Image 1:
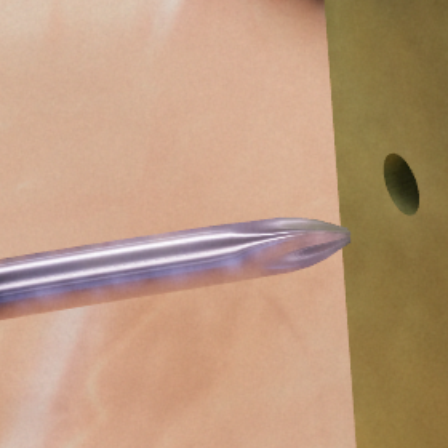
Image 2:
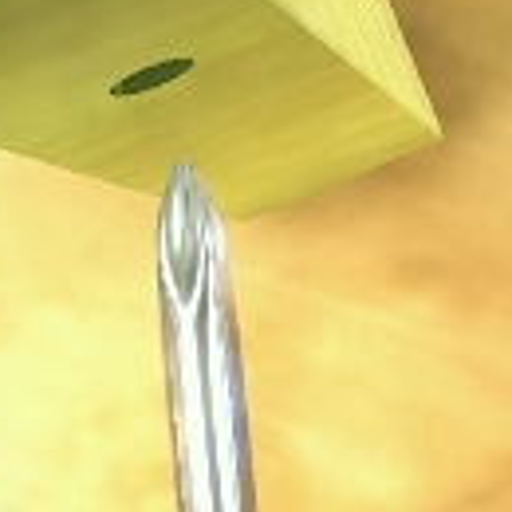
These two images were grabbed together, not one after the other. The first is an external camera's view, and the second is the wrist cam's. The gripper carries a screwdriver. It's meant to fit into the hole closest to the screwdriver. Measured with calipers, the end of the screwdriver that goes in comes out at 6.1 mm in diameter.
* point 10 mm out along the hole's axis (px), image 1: x=320, y=213
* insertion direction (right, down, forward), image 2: [-0.35, -0.92, 0.14]
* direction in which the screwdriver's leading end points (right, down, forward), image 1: [0.94, -0.11, 0.32]
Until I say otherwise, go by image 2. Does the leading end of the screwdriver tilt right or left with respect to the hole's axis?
right
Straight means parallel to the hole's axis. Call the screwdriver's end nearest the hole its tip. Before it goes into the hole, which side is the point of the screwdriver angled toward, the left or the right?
It's angled toward the right.
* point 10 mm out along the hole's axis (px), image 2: x=198, y=199
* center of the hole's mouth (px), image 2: x=151, y=77
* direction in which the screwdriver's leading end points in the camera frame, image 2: [-0.10, -0.99, 0.14]
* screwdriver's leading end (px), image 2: x=183, y=163
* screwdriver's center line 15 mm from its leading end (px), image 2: x=202, y=355
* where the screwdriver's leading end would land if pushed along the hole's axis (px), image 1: x=398, y=216
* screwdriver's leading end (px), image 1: x=349, y=235
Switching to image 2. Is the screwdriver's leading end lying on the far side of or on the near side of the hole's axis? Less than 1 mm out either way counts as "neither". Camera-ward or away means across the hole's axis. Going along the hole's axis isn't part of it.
far side
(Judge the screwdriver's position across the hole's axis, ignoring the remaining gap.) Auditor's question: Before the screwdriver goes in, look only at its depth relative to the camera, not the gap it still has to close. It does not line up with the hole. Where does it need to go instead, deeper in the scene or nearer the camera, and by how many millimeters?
Nearer the camera, 4.5 mm
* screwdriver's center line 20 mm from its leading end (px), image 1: x=162, y=264
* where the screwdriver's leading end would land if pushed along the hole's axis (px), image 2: x=155, y=91
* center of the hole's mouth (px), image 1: x=401, y=184
